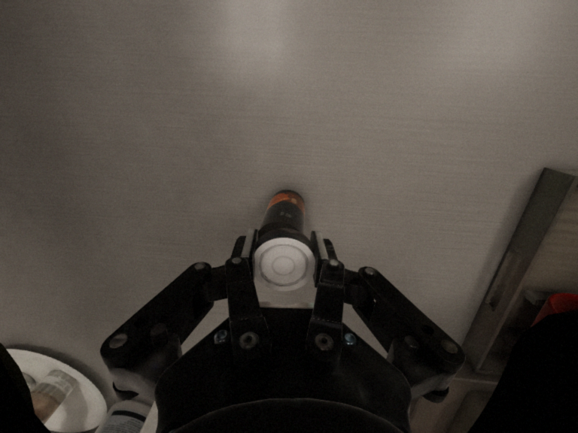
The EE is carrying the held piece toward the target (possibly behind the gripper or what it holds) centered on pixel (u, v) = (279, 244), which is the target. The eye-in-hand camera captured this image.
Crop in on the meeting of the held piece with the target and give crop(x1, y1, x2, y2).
crop(190, 130, 350, 290)
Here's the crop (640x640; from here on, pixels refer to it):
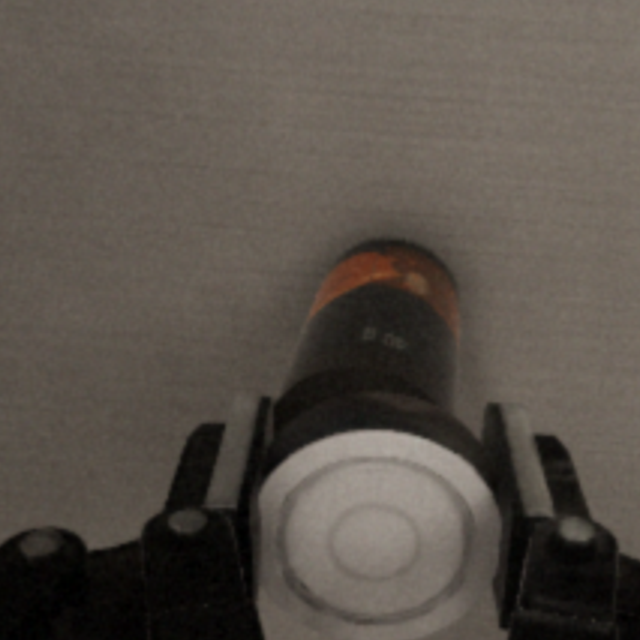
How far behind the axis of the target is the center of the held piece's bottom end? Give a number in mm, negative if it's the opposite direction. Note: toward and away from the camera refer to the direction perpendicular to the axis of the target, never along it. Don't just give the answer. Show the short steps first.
Leading end at (376, 498), target at (357, 455)
Gap along the axis ≈ 36.6 mm
Pushed straight on, it lands at (392, 400)
Its miss has a component of 61.2 px toward the viewer
Scale that way ≈ 4.31 px/mm
Offset = 61.2 / 4.31 = 14.2 mm
=> -14.2
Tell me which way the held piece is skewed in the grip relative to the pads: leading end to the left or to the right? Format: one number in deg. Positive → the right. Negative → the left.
1
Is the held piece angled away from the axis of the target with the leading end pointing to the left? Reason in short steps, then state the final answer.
Leading end at (376, 498)
10 mm back along its center line: (375, 533)
If it were straight, that would be at (370, 532)
The difference has a component of 4.9 px to the right
At about 6.27 px/mm, that's 4.9 / 6.27 = 0.8 mm
Its rear end leans asin(0.8 / 10) = 5° that way, so its leading end points to the left
=> Yes
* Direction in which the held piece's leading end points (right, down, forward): [0.00, -0.43, 0.90]
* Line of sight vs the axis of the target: 31 degrees
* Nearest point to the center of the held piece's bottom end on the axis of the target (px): (335, 561)
